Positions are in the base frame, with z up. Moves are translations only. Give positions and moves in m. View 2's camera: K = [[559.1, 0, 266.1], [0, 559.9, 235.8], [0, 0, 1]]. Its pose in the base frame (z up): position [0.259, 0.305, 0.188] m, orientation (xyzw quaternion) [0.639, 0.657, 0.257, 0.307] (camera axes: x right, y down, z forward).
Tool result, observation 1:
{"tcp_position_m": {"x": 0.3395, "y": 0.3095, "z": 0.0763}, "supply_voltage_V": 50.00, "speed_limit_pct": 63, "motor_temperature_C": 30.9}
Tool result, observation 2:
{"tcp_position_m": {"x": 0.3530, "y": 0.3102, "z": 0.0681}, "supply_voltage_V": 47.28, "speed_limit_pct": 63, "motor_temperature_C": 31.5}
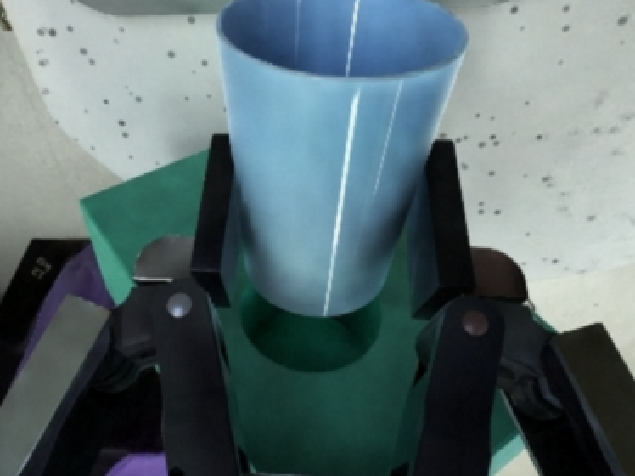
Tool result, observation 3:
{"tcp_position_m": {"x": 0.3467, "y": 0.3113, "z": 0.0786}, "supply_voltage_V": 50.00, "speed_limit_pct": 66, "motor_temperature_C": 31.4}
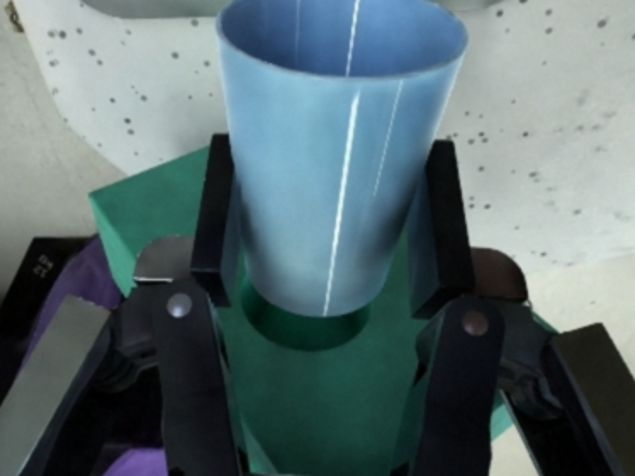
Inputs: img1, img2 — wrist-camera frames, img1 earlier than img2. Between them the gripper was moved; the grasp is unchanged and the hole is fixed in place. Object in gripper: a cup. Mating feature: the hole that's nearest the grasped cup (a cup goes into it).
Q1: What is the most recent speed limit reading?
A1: 66%
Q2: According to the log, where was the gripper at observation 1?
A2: {"x": 0.3395, "y": 0.3095, "z": 0.0763}
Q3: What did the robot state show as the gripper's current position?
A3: {"x": 0.3467, "y": 0.3113, "z": 0.0786}
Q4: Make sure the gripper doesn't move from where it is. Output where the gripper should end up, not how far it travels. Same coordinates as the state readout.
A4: {"x": 0.3467, "y": 0.3113, "z": 0.0786}
